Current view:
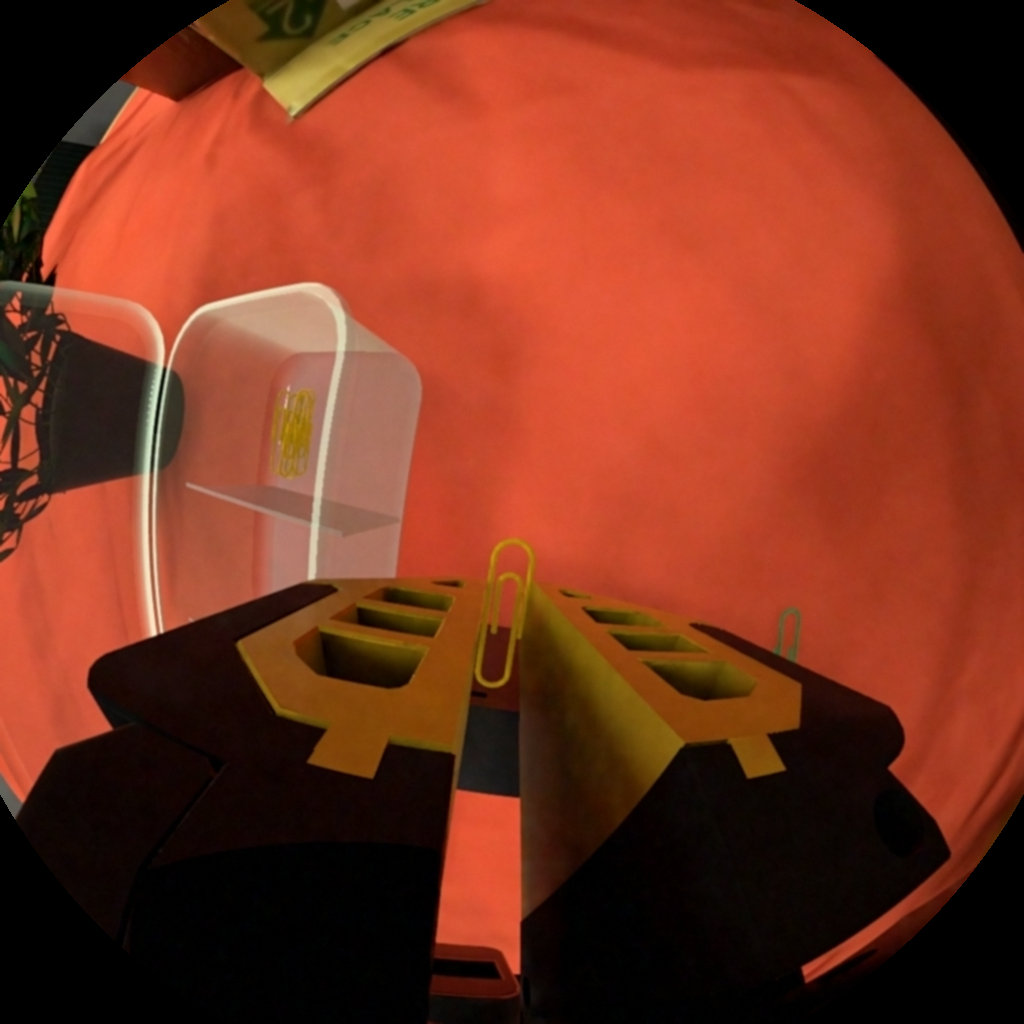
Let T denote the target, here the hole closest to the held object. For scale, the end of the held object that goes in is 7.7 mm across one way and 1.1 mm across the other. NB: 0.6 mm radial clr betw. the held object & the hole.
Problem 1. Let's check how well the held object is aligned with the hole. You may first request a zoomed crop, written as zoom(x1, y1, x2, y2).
zoom(400, 570, 580, 750)
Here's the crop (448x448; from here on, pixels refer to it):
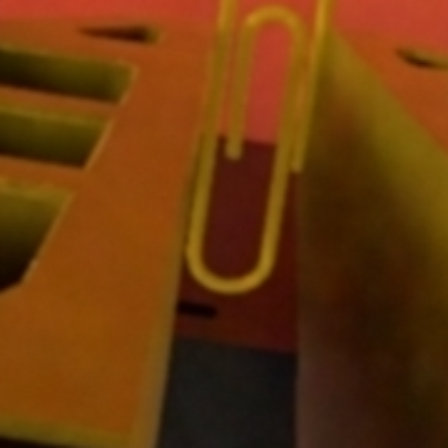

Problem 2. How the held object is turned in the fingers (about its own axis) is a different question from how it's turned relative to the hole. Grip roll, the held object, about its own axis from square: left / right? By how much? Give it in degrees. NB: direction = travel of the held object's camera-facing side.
Left, 1°

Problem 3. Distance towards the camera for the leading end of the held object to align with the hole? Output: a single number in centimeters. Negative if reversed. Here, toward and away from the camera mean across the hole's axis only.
0.0

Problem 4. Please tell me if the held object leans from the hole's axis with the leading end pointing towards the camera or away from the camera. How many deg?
Away, 1°
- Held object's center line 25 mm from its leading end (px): [261, 36]
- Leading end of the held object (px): [225, 291]
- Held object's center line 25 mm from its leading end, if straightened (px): [269, 36]
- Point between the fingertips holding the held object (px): [263, 99]
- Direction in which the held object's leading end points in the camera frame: [-0.14, 0.98, 0.14]

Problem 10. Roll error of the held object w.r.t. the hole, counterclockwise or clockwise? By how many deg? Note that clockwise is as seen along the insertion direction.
Counterclockwise, 3°

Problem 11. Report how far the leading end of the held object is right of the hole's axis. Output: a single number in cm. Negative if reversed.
+0.5

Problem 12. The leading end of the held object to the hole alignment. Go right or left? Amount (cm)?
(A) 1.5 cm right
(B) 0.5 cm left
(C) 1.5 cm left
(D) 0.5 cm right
B

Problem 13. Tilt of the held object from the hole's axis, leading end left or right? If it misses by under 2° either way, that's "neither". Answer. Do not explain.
neither
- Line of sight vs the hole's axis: 57°
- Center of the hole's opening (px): [170, 305]
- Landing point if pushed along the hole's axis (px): [221, 314]
